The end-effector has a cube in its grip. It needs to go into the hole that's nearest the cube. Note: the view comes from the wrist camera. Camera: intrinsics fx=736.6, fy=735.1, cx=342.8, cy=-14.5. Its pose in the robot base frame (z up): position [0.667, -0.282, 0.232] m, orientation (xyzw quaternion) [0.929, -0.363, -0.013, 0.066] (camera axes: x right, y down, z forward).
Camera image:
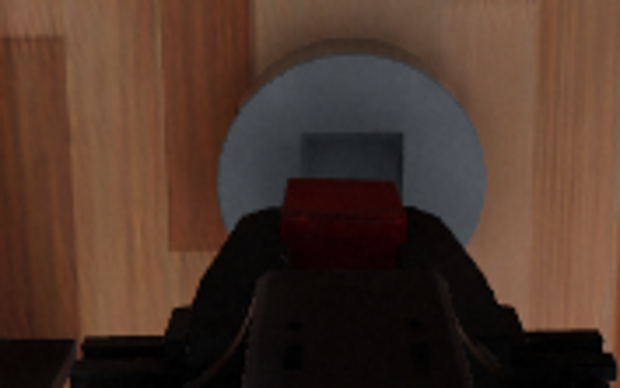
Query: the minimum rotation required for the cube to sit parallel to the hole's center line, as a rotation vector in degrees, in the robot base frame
[6, -5, 0]

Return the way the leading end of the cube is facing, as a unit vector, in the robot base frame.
[-0.09, -0.10, -0.99]

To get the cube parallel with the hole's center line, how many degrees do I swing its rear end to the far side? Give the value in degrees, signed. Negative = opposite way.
8

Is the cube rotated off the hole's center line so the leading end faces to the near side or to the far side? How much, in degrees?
8 degrees to the far side

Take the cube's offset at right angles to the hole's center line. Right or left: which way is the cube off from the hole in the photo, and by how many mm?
Left, 4 mm

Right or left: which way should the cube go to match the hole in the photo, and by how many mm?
Right, 4 mm

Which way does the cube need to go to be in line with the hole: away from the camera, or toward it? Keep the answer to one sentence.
It needs to go toward the camera.

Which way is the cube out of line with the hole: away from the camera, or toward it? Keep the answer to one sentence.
It is out of line away from the camera.

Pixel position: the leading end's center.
(339, 234)

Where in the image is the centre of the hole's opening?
(351, 184)

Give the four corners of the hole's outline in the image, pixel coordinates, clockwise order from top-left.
(300, 132), (403, 132), (402, 235), (300, 236)

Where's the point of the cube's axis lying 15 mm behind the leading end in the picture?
(340, 255)

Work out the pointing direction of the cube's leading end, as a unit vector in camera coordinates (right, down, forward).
[-0.02, 0.00, 1.00]

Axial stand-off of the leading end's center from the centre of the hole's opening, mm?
Can't tell exactly at this size: about 25 to 49 mm. A closer look would help.

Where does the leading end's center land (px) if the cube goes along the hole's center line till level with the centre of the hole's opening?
(337, 191)
